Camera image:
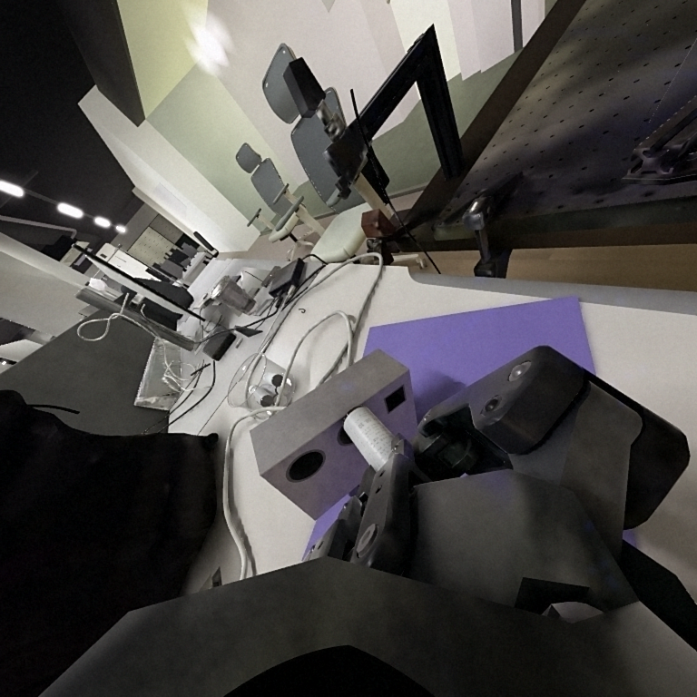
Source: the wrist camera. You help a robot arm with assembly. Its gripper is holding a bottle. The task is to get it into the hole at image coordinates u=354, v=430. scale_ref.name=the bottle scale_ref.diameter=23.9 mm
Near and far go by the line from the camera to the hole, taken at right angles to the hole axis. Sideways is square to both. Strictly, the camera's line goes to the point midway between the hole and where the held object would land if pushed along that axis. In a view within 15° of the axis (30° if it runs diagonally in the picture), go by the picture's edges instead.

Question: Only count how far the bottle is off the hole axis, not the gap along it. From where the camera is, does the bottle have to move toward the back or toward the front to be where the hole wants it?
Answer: back
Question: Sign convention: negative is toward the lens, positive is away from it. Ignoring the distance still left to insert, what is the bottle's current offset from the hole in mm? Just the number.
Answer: -21.5
